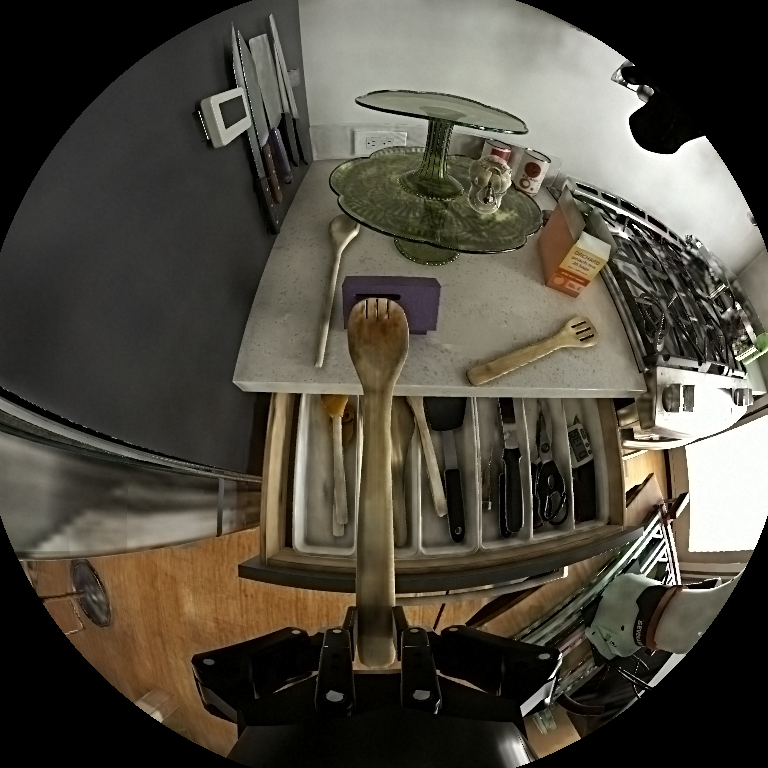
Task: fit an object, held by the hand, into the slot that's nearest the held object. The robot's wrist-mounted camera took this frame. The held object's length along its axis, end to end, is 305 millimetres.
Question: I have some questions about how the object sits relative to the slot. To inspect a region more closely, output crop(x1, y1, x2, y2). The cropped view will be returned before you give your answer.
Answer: crop(260, 250, 490, 480)
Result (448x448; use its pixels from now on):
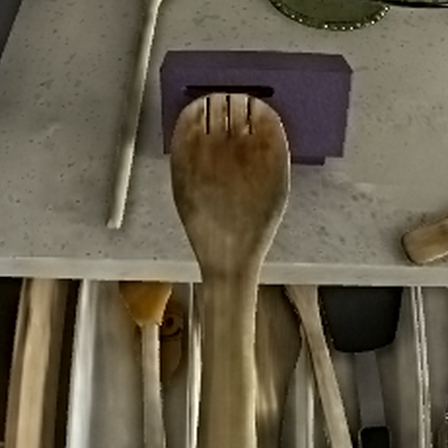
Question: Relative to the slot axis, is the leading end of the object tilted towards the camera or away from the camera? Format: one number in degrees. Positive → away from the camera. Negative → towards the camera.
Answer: -22
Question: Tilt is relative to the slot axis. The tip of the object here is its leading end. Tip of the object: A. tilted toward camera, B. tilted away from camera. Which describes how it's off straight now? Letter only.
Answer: A
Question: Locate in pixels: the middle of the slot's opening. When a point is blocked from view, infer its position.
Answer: (228, 92)
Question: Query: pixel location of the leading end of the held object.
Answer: (228, 94)
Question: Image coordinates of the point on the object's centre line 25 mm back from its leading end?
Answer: (227, 128)
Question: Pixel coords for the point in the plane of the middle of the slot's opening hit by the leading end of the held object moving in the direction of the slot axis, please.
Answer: (228, 92)
